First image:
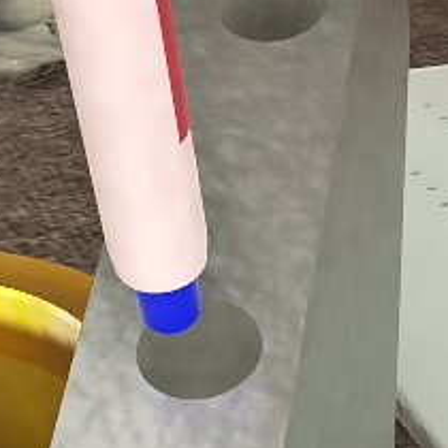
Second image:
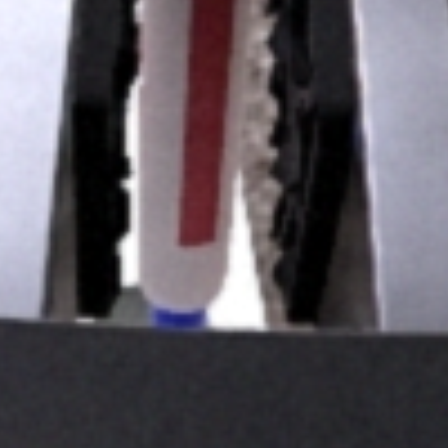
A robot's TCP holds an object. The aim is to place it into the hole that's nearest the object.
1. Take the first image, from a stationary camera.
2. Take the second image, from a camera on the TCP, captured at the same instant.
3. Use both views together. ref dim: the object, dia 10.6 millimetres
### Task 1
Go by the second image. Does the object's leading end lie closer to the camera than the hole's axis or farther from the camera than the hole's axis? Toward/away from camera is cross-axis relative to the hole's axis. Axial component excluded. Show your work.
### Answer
The second image: leading end at (179, 321), hole at (152, 323)
The first image: leading end at (171, 315), hole at (199, 348)
Let g be the gap along the axis, d the offset away from the second image's camera, and s the offset to the right in the second image
s ≈ 3.3 mm
In the second image it looks 0.4 mm out along the axis: 0.65 g + 0.76 d - 0.01 s = 0.4
In the first image it looks 4.1 mm out along the axis: 0.63 g - 0.7 d + 0.34 s = 4.1
Solving: g = 2.7 mm, d = -1.8 mm
Final answer: closer

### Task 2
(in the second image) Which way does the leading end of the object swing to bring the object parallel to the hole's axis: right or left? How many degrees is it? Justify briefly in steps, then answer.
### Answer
Leading end at (179, 321)
30 mm back along its center line: (188, 158)
If it were straight, that would be at (185, 139)
The difference has a component of 3.3 px right
At about 9.45 px/mm, that's 3.3 / 9.45 = 0.3 mm
Its rear end leans asin(0.3 / 30) = 1° that way, so its leading end points left
Final answer: right, 1°

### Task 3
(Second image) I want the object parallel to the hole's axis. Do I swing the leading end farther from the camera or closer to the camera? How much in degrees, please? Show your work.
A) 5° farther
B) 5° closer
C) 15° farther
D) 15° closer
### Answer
If it were straight, the object would be seen about 40° from end-on
It's seen about 35° from end-on
Its rear end leans 40 - 35 = 5° closer to the camera, so its leading end points farther from the camera
Final answer: B

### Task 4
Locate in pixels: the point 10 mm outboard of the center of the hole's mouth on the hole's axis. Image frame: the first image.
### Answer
(186, 290)

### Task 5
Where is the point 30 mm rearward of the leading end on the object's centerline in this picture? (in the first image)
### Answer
(130, 100)

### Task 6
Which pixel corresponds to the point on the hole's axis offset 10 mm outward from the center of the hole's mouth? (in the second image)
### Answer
(152, 269)

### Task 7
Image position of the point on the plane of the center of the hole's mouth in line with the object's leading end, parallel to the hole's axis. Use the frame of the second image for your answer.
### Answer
(178, 335)

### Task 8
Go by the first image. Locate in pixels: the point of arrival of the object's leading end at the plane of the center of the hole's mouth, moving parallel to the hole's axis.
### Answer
(175, 331)
